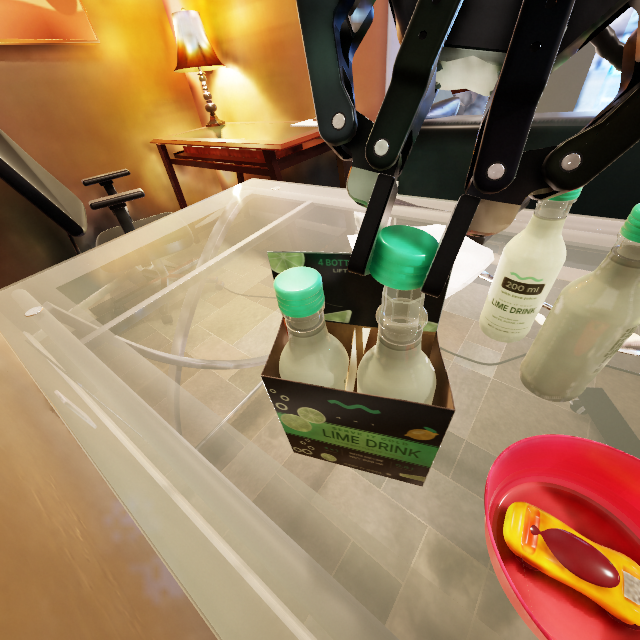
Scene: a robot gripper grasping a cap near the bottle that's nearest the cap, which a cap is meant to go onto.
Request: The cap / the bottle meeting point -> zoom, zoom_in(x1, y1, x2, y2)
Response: zoom_in(320, 190, 460, 330)
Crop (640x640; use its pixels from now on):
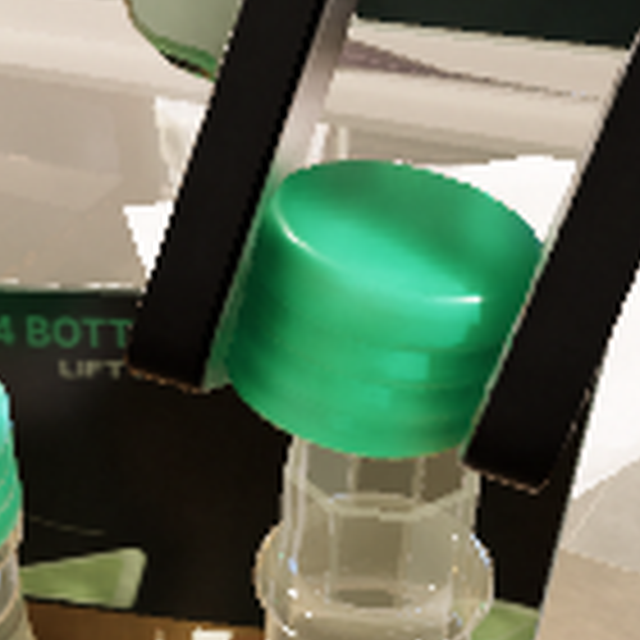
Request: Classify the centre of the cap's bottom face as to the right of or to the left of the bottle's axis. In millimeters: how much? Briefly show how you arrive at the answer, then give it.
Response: Lower end at [352, 380], bottle at [383, 460]
Gap along the axis ≈ 12.2 mm
Pushed straight on, it lands at [345, 480]
Its miss has a component of 35.9 px to the left
Scale that way ≈ 10.03 px/mm
Offset = 35.9 / 10.03 = 3.6 mm
Final answer: left, 3.6 mm
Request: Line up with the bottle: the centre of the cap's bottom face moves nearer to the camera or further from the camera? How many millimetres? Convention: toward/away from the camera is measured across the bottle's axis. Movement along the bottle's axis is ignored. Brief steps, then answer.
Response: Lower end at [352, 380], bottle at [383, 460]
Gap along the axis ≈ 12.2 mm
Pushed straight on, it lands at [345, 480]
Its miss has a component of 21.9 px nearer to the camera
Scale that way ≈ 5.85 px/mm
Offset = 21.9 / 5.85 = 3.7 mm
Final answer: further, 3.7 mm
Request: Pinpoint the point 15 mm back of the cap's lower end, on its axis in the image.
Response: [400, 240]
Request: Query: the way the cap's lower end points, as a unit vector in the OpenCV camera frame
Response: [-0.09, 0.71, 0.70]
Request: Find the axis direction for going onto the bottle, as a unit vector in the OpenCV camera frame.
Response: [0.11, 0.74, 0.66]
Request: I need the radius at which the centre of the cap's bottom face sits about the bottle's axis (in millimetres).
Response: 5.2 mm
